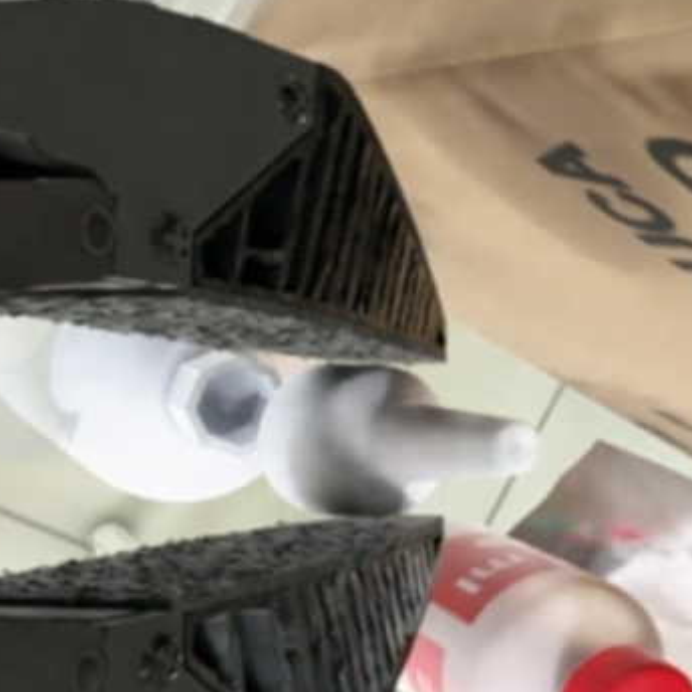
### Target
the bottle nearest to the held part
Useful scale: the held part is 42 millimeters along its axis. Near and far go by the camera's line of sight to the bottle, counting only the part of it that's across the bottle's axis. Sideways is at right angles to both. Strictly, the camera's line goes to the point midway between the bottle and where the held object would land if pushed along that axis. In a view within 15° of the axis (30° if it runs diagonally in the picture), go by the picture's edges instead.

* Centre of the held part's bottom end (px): (328, 439)
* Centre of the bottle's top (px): (239, 406)
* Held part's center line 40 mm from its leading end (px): (509, 446)
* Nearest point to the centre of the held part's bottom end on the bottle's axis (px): (310, 437)
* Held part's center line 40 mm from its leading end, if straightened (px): (445, 488)
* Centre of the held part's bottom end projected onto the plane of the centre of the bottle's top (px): (255, 408)
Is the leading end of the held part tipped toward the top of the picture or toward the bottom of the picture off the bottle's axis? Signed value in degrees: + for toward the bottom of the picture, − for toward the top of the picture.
+10.0
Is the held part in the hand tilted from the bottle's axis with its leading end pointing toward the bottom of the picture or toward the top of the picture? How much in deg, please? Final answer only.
Down, 10.0°
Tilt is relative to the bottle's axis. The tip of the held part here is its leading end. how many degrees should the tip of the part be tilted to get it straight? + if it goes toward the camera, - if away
-7.5°
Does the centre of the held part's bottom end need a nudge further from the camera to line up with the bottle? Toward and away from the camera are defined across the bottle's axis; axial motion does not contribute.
No
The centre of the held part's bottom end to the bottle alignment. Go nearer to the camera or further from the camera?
Nearer
